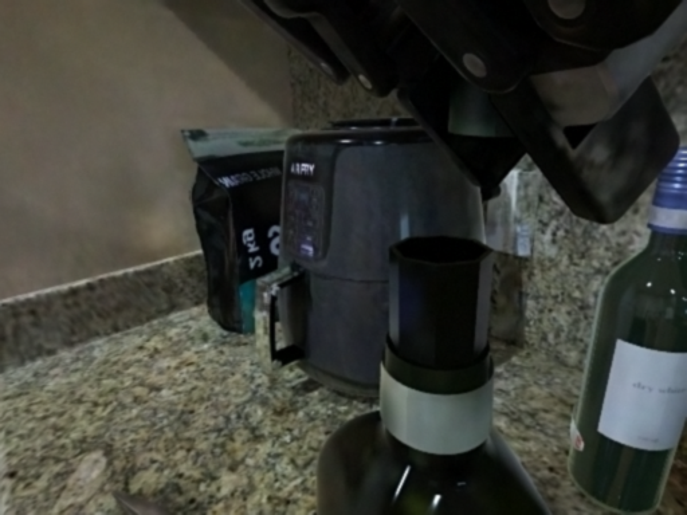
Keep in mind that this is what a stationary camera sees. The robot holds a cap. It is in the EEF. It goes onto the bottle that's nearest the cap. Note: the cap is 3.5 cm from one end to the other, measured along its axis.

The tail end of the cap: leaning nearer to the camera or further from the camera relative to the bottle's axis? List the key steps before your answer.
Leading end at (519, 129)
10 mm back along its center line: (525, 80)
If it were straight, that would be at (524, 80)
The difference has a component of 0.4 px nearer to the camera
At about 0.61 px/mm, that's 0.4 / 0.61 = 0.7 mm
Its tail end leans asin(0.7 / 10) = 4° that way, so its leading end points further from the camera
Answer: Nearer
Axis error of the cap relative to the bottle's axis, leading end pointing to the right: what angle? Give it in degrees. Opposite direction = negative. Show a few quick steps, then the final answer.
Leading end at (519, 129)
10 mm back along its center line: (525, 80)
If it were straight, that would be at (524, 80)
The difference has a component of 1.1 px to the right
At about 5.16 px/mm, that's 1.1 / 5.16 = 0.2 mm
Its tail end leans asin(0.2 / 10) = 1° that way, so its leading end points to the left
Answer: -1
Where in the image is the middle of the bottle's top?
(440, 248)
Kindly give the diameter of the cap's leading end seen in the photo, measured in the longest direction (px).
153
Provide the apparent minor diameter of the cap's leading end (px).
13
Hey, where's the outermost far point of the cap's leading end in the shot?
(515, 124)
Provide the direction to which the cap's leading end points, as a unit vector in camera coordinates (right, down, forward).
[0.04, 0.92, 0.38]
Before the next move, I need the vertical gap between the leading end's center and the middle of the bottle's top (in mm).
27.4
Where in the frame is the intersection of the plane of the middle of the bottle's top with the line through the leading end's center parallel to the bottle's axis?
(508, 247)
